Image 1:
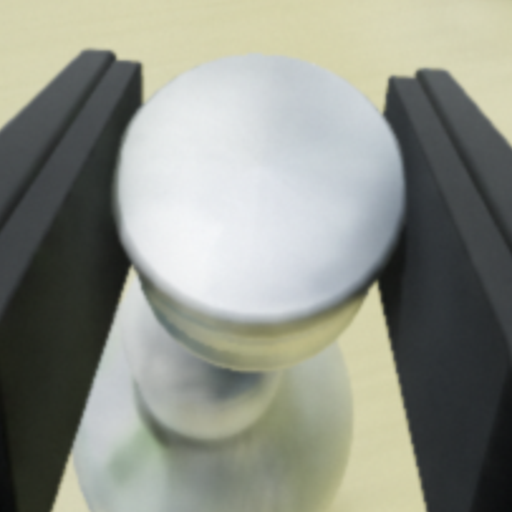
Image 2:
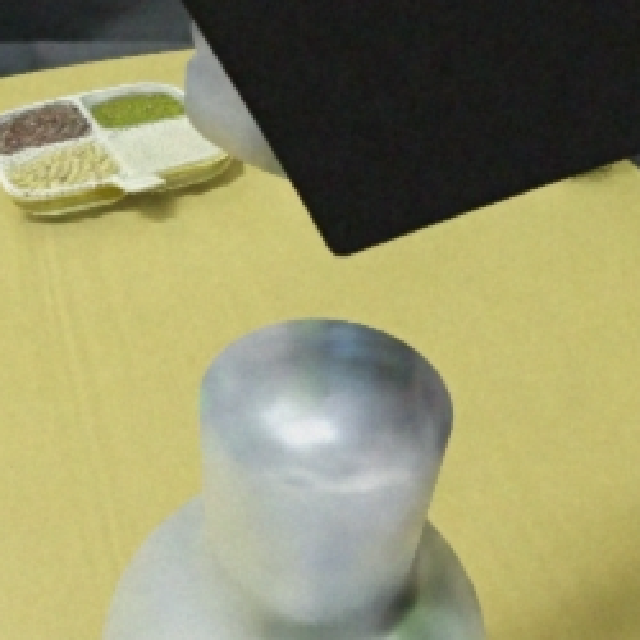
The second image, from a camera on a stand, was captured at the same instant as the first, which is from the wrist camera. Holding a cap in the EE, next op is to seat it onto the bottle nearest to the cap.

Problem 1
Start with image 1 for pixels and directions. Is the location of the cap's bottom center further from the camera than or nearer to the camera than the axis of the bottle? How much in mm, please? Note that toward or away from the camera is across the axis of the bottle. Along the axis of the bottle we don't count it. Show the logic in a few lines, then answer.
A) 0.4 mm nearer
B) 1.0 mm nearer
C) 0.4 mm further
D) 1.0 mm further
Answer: Image 1: bottom at [255, 246], bottle at [206, 315]
Image 2: bottom at [343, 126], bottle at [327, 397]
Let g be the gap along the axis, d the offset away from image 1's camera, and s the offset to the right in image 1
s ≈ 6.9 mm
In image 1 it looks 7.2 mm out along the axis: 0.32 g + 0.94 d - 0.1 s = 7.2
In image 2 it looks 24.7 mm out along the axis: 0.72 g - 0.17 d + 0.67 s = 24.7
Solving: g = 27.6 mm, d = -1.0 mm
=> B
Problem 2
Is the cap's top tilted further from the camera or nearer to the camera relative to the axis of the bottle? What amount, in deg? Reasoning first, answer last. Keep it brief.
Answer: Bottom at [255, 246]
20 mm back along its center line: [260, 177]
If it were straight, that would be at [261, 162]
The difference has a component of 14.0 px nearer to the camera
At about 8.75 px/mm, that's 14.0 / 8.75 = 1.6 mm
Its top leans asin(1.6 / 20) = 5° that way, so its bottom points further from the camera
=> 5° nearer
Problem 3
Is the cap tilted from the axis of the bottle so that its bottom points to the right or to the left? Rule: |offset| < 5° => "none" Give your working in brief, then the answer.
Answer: Bottom at [255, 246]
20 mm back along its center line: [260, 177]
If it were straight, that would be at [261, 162]
The difference has a component of 1.8 px to the left
At about 10.01 px/mm, that's 1.8 / 10.01 = 0.2 mm
Its top leans asin(0.2 / 20) = 1° that way, so its bottom points to the right
=> none
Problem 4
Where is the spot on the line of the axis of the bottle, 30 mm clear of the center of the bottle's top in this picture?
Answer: [199, 232]
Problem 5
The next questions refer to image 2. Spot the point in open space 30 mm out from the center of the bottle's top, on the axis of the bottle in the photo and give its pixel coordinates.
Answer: [351, 133]
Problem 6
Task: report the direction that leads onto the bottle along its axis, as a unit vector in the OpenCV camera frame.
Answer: [0.02, 0.69, 0.72]
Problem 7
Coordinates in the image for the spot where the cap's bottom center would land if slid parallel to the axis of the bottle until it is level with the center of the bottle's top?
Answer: [324, 354]
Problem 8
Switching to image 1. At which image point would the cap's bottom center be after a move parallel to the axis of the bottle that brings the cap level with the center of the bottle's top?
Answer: [250, 319]
